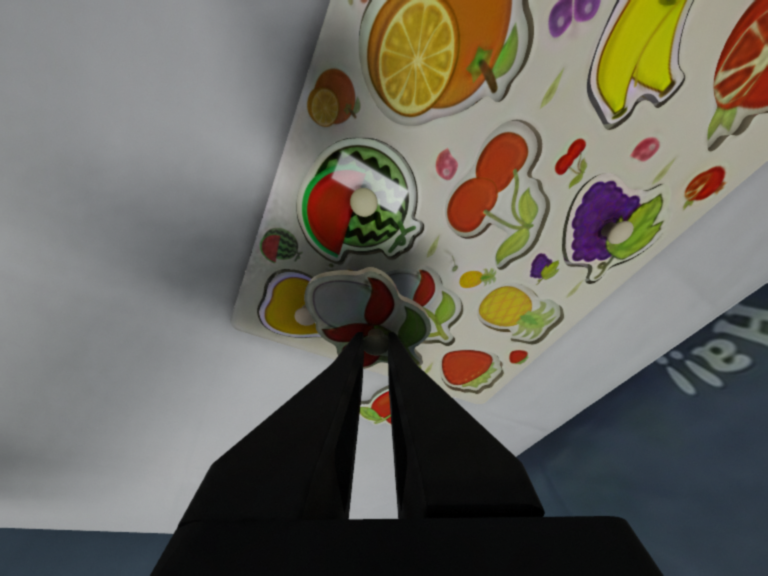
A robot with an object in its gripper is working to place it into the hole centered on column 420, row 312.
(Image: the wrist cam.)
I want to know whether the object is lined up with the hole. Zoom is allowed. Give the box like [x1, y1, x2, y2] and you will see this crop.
[160, 130, 480, 450]
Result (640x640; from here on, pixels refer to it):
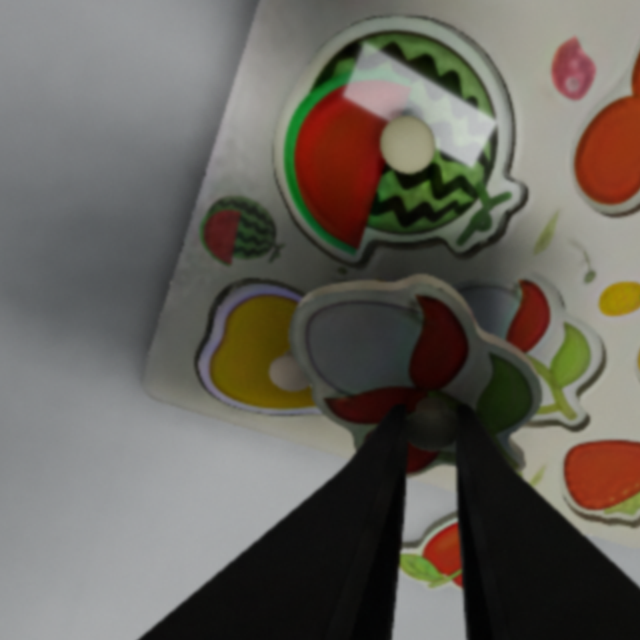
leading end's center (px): [427, 388]
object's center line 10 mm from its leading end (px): [426, 417]
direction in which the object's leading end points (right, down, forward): [-0.01, -0.57, 0.82]
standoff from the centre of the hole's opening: 30.0 mm
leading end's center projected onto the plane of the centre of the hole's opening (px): [422, 327]
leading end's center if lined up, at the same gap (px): [544, 428]

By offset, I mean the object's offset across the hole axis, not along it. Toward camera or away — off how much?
24.0 mm toward the camera.

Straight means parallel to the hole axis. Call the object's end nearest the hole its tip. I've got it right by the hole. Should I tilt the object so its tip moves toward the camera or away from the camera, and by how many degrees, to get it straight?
Tip away from the camera, 4°

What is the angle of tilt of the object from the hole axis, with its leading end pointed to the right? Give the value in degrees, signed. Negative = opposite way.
+6

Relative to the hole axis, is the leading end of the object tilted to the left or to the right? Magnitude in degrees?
right, 6 degrees

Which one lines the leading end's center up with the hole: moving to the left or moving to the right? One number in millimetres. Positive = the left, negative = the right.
-27.9

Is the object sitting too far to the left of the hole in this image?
Yes
